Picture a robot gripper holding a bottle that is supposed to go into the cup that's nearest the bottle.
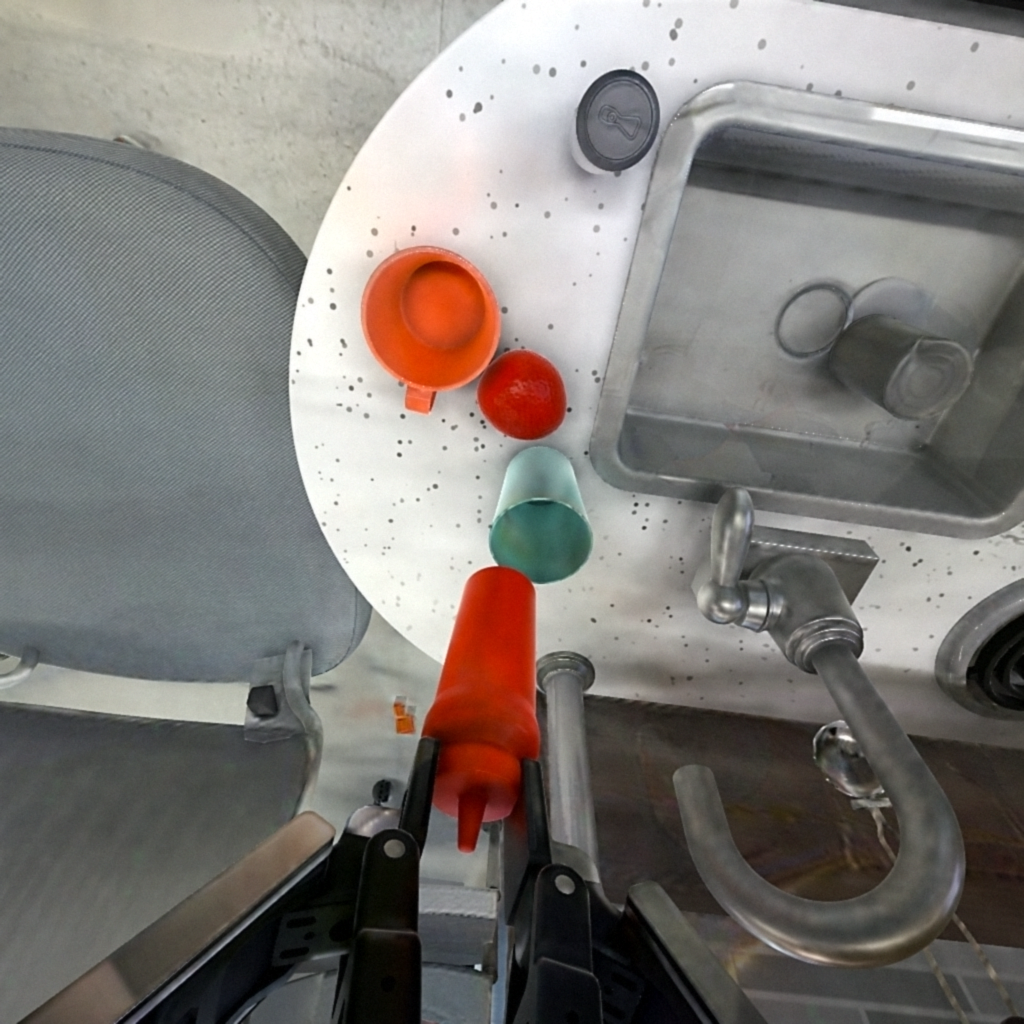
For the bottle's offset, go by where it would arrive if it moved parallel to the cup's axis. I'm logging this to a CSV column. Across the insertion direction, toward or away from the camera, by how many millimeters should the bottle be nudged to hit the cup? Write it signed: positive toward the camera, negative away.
9
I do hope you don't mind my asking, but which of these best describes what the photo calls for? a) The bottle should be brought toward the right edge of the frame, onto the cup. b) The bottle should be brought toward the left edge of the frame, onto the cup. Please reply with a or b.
a
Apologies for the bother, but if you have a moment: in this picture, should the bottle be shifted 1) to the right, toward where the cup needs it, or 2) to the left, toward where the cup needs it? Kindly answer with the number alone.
1
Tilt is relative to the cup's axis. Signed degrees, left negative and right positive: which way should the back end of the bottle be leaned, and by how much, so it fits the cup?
+2°
